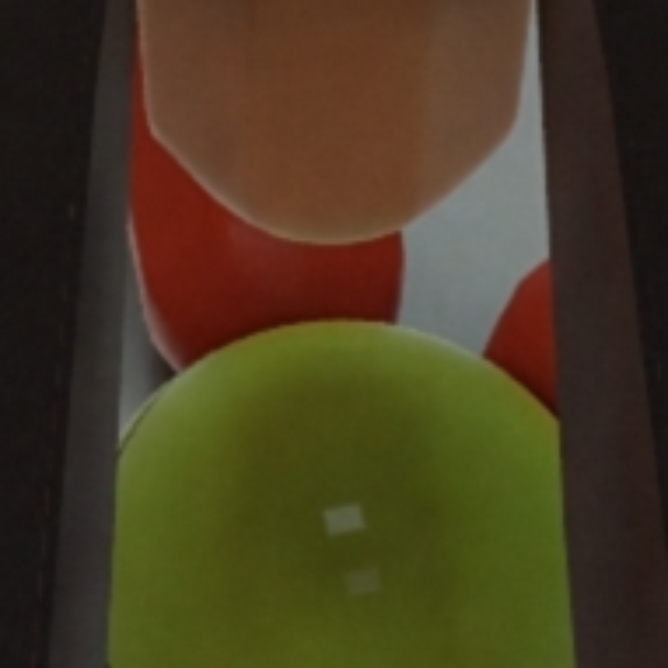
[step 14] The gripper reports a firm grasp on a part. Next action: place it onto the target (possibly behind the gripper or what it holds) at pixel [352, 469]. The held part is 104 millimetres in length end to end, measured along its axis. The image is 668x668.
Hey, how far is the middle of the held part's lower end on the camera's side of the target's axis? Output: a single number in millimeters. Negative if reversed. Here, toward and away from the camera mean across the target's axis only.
-3.5
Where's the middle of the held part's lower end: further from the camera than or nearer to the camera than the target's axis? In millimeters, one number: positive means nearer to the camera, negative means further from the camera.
-3.5
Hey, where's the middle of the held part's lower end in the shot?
(321, 393)
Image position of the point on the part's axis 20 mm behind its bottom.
(326, 208)
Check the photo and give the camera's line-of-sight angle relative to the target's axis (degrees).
27.3
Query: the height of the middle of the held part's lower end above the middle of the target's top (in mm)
2.4
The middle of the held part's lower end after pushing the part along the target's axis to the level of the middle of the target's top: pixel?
(320, 413)
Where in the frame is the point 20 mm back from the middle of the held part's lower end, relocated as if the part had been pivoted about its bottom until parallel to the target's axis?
(331, 208)
